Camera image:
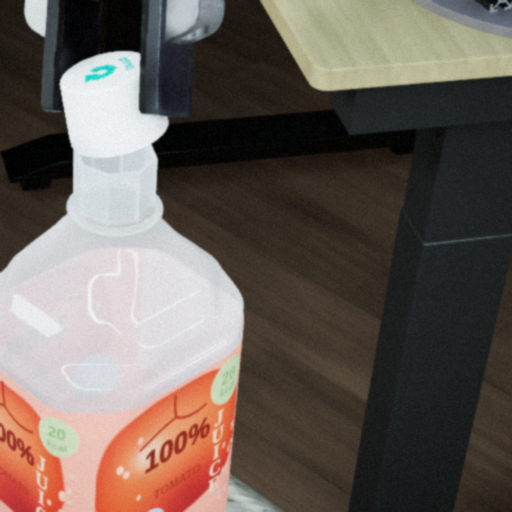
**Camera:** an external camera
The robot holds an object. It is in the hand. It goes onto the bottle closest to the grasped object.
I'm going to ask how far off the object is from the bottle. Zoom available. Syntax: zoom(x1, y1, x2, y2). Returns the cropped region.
zoom(10, 40, 210, 240)
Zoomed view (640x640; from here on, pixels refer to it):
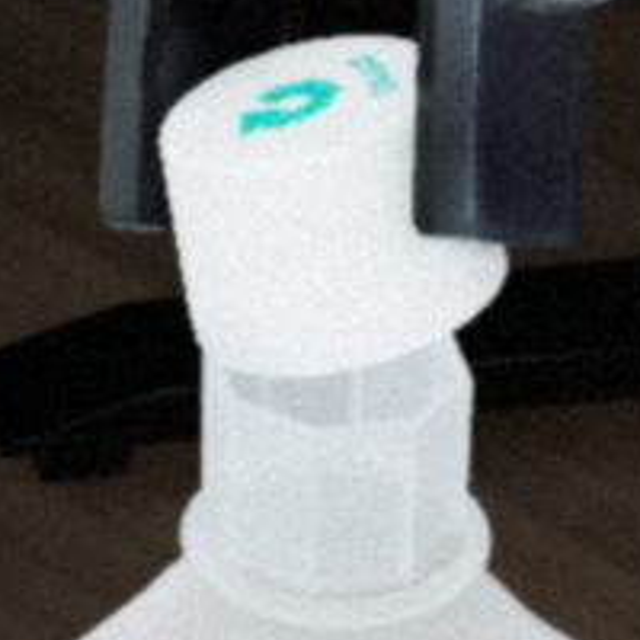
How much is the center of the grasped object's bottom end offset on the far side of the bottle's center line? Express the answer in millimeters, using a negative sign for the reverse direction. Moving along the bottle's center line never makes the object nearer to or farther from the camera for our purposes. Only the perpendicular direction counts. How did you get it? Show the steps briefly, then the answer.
Leading end at (352, 300), bottle at (337, 363)
Gap along the axis ≈ 6.3 mm
Pushed straight on, it lands at (351, 352)
Its miss has a component of 11.6 px farther from the camera
Scale that way ≈ 5.22 px/mm
Offset = 11.6 / 5.22 = 2.2 mm
So: 2.2
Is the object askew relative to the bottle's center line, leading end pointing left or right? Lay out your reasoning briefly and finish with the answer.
Leading end at (352, 300)
20 mm back along its center line: (305, 126)
If it were straight, that would be at (358, 132)
The difference has a component of 53.3 px left
At about 9.93 px/mm, that's 53.3 / 9.93 = 5.4 mm
Its top leans asin(5.4 / 20) = 16° that way, so its leading end points right
So: Right
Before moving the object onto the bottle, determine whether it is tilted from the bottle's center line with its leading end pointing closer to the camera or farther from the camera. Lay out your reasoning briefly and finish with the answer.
If it were straight, the object would be seen about 58° from end-on
It's seen about 65° from end-on
Its top leans 65 - 58 = 7° farther from the camera, so its leading end points closer to the camera
So: Closer
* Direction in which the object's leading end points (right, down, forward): [0.20, 0.84, 0.50]
